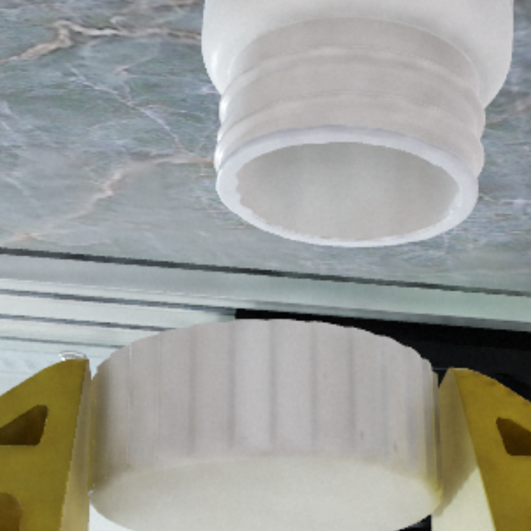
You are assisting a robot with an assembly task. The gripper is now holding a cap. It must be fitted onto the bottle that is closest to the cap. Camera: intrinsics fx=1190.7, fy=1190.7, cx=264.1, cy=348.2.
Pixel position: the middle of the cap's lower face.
(265, 389)
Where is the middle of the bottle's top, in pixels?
(346, 196)
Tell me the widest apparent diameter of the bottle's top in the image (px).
263
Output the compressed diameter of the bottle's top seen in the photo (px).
115
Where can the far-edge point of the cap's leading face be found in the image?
(266, 444)
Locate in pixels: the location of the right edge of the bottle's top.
(479, 205)
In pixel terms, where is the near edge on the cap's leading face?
(263, 318)
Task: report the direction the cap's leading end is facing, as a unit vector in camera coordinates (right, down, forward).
[0.00, -0.92, 0.39]
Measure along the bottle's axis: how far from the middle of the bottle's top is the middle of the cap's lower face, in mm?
31 mm
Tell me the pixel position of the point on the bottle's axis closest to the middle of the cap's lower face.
(332, 413)
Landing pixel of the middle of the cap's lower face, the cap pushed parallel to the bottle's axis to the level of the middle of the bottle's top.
(283, 162)
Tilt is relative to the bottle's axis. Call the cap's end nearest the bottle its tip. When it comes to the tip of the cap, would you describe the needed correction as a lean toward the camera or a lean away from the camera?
Toward
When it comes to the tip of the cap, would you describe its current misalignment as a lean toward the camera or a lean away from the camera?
Away
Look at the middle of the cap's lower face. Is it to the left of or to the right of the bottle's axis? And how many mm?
9 mm left
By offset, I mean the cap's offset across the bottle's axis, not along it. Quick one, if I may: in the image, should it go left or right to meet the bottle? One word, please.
right
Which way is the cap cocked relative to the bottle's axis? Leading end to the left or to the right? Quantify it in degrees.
5° left
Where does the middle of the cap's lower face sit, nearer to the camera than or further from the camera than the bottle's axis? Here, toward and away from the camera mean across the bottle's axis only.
Nearer
